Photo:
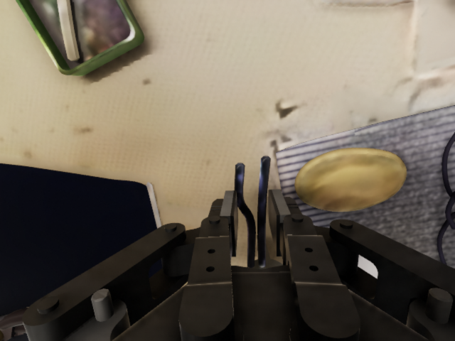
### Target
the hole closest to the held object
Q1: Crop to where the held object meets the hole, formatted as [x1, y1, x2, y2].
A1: [210, 200, 310, 300]
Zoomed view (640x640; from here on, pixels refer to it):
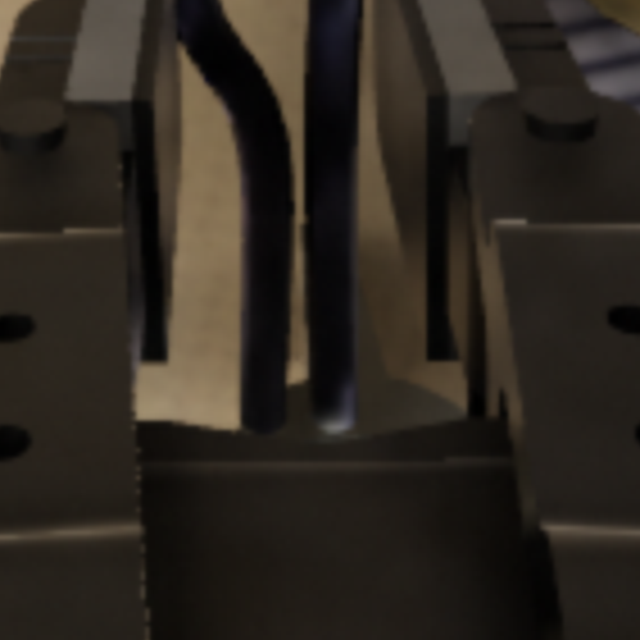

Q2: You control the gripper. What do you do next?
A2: Shift the held object 6 mm right and 2 mm closer to the camera. Then slide it straight in.

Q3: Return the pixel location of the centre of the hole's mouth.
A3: (363, 456)

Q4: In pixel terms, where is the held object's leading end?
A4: (298, 430)

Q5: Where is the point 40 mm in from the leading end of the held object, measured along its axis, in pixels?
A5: (306, 68)

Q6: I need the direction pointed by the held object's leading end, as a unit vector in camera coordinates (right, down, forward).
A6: [0.01, 0.96, 0.29]

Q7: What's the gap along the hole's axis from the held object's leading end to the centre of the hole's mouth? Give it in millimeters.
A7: 2 mm

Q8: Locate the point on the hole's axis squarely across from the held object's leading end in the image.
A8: (363, 442)

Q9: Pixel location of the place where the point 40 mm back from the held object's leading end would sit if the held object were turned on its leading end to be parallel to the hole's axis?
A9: (293, 71)

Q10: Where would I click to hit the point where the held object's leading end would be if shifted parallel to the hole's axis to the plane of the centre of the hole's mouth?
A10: (298, 443)
